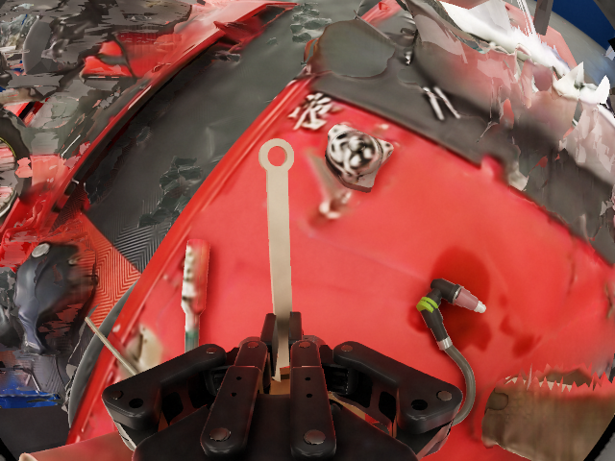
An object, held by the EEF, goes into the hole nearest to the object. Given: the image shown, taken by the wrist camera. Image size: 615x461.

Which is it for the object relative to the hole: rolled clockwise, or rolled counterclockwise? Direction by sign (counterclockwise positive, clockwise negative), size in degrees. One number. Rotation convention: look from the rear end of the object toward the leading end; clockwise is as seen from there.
+22
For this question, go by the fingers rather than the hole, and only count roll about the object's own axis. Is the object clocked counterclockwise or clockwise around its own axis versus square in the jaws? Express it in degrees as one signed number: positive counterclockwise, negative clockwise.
+22
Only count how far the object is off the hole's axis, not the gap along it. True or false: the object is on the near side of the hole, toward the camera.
True
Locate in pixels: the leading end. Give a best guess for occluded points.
[287, 378]
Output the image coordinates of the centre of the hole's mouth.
[289, 376]
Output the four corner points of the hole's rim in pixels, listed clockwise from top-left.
[271, 375], [307, 371], [307, 376], [270, 380]
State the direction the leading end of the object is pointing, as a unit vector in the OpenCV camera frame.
[0.02, 0.98, 0.18]
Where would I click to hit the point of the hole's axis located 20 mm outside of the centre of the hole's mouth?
[283, 355]
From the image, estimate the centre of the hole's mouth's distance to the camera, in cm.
19.7 cm
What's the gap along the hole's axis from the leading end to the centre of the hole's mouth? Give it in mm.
1.1 mm
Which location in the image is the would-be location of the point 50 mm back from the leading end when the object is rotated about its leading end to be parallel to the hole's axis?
[271, 318]
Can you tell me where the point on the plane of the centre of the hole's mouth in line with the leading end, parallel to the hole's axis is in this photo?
[287, 379]
